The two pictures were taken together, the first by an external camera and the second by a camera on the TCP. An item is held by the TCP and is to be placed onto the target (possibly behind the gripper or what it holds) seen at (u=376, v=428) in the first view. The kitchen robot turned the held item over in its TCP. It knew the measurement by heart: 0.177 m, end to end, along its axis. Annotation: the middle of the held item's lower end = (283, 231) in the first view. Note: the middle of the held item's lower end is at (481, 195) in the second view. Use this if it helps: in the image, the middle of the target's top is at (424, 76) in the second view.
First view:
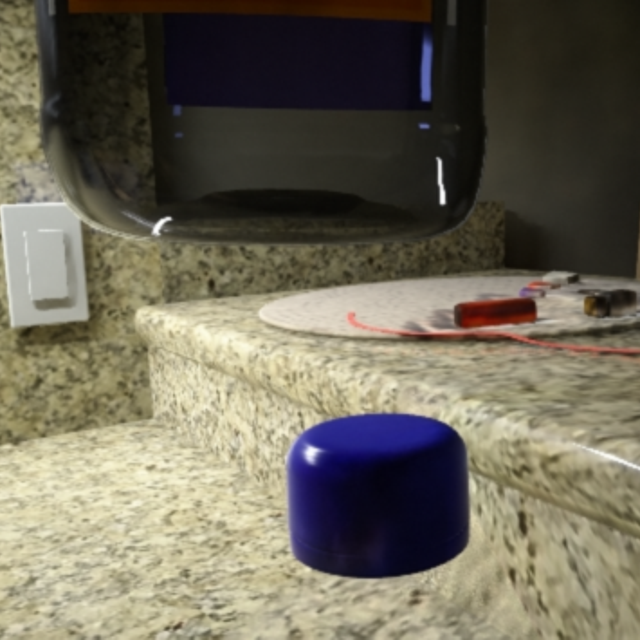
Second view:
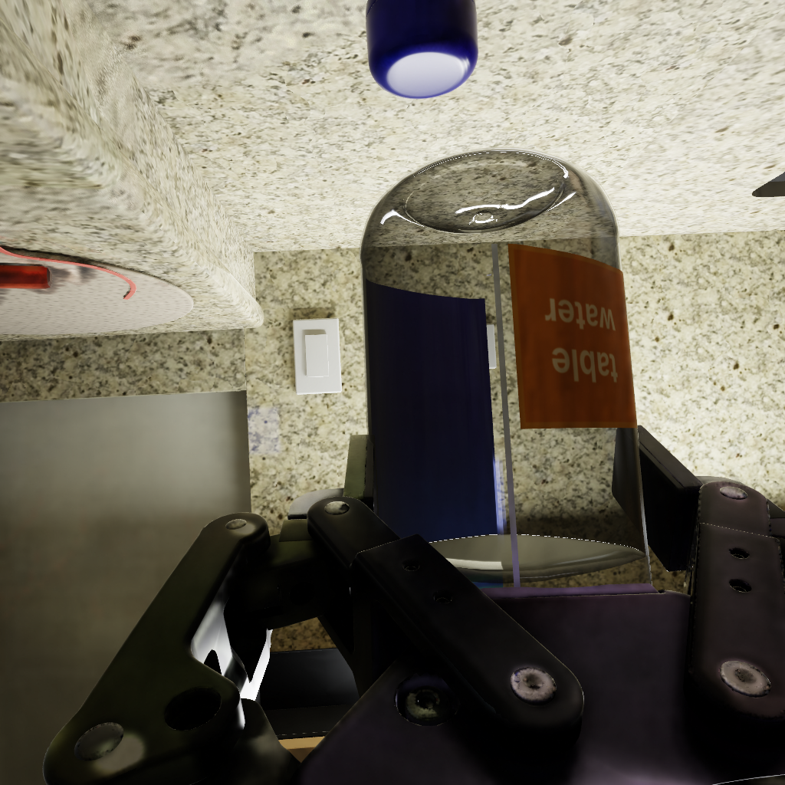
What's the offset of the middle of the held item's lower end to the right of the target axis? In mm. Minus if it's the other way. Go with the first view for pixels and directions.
-13.4
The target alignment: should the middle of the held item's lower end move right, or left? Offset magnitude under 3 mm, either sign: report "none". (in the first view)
Right
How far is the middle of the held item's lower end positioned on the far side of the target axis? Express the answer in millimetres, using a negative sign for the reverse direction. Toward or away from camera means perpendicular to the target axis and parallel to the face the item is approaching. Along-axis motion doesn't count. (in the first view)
-5.7
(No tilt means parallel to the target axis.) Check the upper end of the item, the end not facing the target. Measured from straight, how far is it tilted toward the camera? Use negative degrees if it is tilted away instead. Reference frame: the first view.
3°
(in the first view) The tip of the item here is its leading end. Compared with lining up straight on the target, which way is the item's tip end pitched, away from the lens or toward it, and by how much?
Away from the lens, 3°
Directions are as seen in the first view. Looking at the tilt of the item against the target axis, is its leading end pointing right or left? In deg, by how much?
Left, 2°
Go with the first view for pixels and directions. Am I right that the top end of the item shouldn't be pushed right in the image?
Yes
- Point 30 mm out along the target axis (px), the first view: (369, 250)
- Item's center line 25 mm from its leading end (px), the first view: (281, 63)
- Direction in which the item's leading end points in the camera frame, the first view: [-0.02, 0.98, 0.18]
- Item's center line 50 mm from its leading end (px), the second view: (492, 372)
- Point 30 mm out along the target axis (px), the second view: (430, 181)
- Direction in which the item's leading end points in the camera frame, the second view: [-0.04, -0.99, 0.11]
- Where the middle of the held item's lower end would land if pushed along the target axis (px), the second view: (474, 78)
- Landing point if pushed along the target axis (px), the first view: (294, 443)
